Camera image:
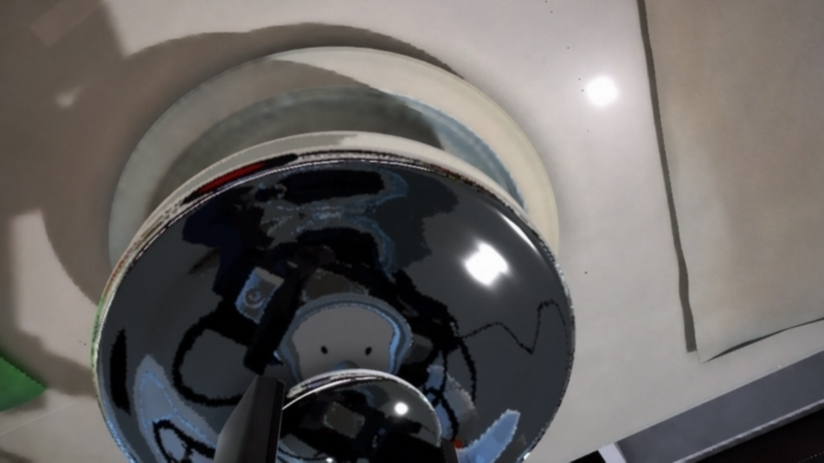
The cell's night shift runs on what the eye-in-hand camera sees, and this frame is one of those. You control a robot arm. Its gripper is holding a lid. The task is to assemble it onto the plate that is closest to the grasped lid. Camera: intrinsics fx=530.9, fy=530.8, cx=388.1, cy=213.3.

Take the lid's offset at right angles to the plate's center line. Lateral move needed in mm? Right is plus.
-1 mm
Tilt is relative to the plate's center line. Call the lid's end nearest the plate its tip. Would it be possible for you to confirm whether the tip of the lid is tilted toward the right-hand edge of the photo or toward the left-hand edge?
It is tilted toward the left-hand edge.
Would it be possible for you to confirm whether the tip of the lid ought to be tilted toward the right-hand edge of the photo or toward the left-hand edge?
It ought to be tilted toward the right-hand edge.
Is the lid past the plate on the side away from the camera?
Yes
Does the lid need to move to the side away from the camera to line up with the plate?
No
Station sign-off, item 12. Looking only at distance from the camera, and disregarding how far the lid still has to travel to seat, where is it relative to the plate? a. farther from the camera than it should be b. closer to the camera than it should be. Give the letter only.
a
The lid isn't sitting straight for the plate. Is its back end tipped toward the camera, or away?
Toward
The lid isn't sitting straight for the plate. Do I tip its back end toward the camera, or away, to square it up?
Away
